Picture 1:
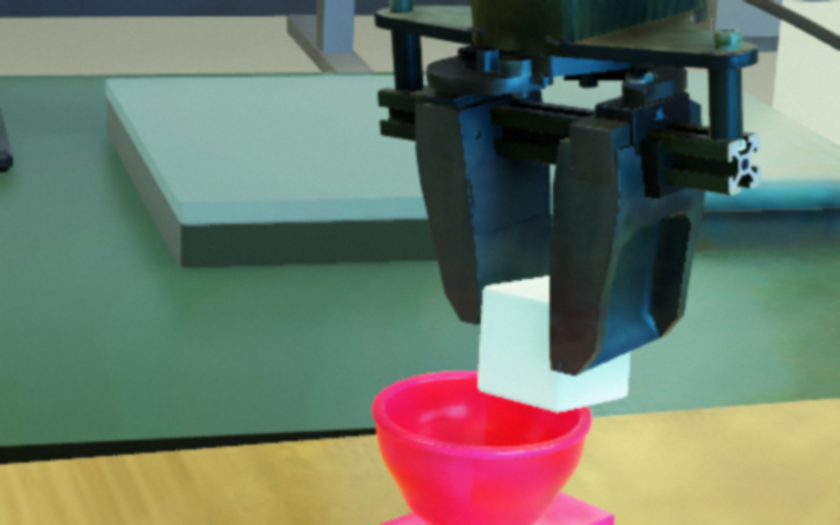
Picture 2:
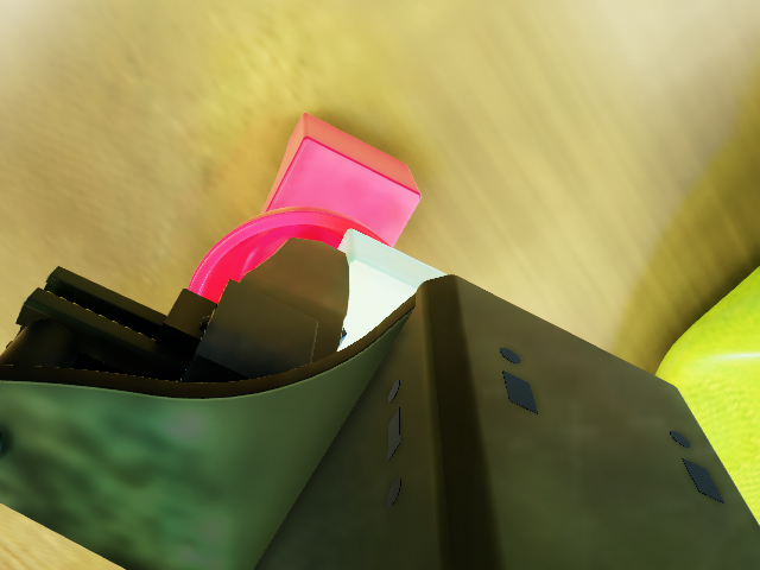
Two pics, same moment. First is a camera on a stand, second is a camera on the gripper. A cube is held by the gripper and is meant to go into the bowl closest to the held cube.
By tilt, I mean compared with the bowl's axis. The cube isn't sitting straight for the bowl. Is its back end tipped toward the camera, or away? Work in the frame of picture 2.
Toward

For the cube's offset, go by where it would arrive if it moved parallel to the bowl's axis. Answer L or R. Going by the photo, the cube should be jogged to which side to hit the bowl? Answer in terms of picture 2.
L

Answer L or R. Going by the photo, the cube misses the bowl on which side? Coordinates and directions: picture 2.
R

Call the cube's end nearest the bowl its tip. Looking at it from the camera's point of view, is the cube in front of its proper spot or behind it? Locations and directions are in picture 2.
front
